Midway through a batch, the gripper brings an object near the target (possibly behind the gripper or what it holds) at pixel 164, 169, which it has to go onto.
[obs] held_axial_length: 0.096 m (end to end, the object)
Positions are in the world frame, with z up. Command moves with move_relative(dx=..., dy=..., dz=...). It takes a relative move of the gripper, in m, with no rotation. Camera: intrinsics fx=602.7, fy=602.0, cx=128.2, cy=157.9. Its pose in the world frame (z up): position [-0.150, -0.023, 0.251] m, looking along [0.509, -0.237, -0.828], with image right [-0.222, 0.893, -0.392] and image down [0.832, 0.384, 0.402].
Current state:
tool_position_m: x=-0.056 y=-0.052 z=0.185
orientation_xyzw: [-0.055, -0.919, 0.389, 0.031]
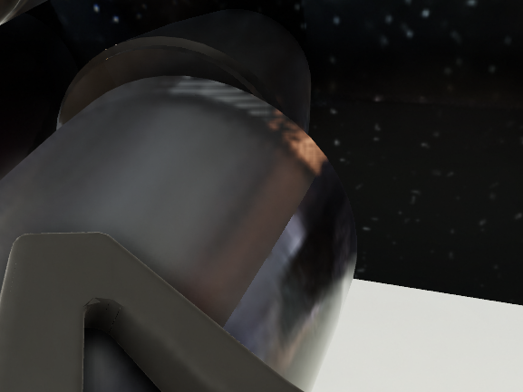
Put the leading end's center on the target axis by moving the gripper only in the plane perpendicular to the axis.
move_relative(dx=0.001, dy=-0.017, dz=0.000)
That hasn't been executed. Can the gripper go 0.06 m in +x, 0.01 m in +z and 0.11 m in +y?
move_relative(dx=0.060, dy=0.110, dz=0.010)
